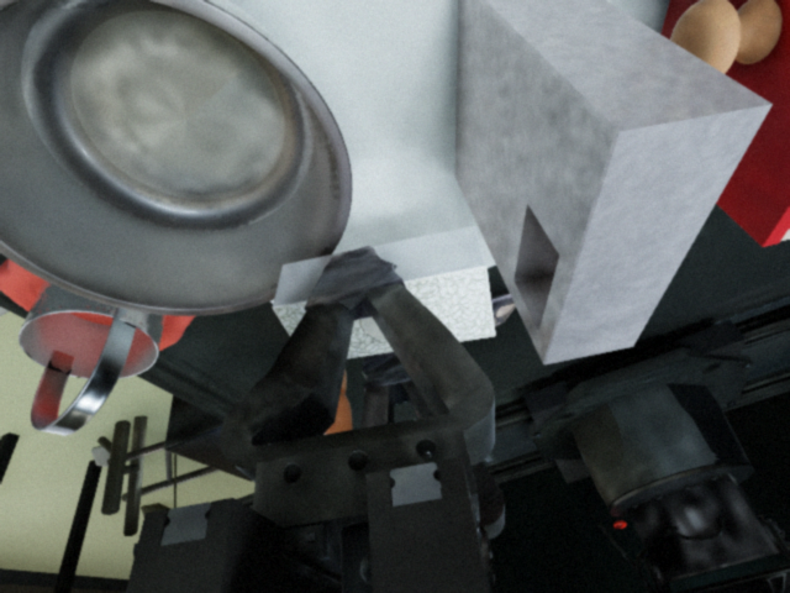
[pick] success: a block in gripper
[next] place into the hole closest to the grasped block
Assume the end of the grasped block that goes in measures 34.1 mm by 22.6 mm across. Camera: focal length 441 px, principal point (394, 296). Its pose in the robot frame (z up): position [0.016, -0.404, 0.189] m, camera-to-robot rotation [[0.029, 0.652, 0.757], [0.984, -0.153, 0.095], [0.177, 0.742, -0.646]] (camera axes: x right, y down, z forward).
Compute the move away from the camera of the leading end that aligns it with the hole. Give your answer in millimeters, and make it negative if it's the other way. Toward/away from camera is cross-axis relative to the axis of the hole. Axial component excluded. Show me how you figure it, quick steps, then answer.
Leading end at (485, 281), hole at (533, 269)
Gap along the axis ≈ 11.6 mm
Pushed straight in, it lands at (517, 275)
Its miss has a component of 16.2 px further from the camera
Scale that way ≈ 1.05 px/mm
Offset = 16.2 / 1.05 = 15.4 mm
Final answer: -15.4
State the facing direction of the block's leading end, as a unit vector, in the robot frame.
[-0.21, 0.97, 0.12]
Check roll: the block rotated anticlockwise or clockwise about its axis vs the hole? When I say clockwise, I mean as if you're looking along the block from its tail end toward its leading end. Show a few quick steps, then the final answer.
Across its leading end, its midline runs from (480, 243) to (490, 314)
Matched to the hole, that would run from (481, 247) to (489, 310)
So it's rolled about 7° anticlockwise
Final answer: anticlockwise
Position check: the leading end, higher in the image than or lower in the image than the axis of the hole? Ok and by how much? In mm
0.8 mm lower
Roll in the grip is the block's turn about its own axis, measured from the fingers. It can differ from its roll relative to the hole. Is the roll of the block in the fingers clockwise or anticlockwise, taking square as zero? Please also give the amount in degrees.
7 degrees anticlockwise
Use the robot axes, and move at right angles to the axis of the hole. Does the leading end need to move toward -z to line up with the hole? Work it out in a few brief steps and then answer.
Move toward the bottom of the picture ≈ -0.8 mm, along [0.64, 0.04, 0.76]
Move further from the camera ≈ -15.5 mm, along [0.76, 0.04, -0.64]
z: -0.8 × 0.76 + -15.5 × -0.64 = 9.3 mm
Final answer: no
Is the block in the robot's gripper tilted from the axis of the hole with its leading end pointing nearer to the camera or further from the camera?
nearer
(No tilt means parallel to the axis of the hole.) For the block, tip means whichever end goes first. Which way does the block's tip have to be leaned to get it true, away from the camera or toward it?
Away
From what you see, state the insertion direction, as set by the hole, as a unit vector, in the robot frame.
[-0.06, 1.00, 0.00]
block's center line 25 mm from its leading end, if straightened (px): (416, 295)
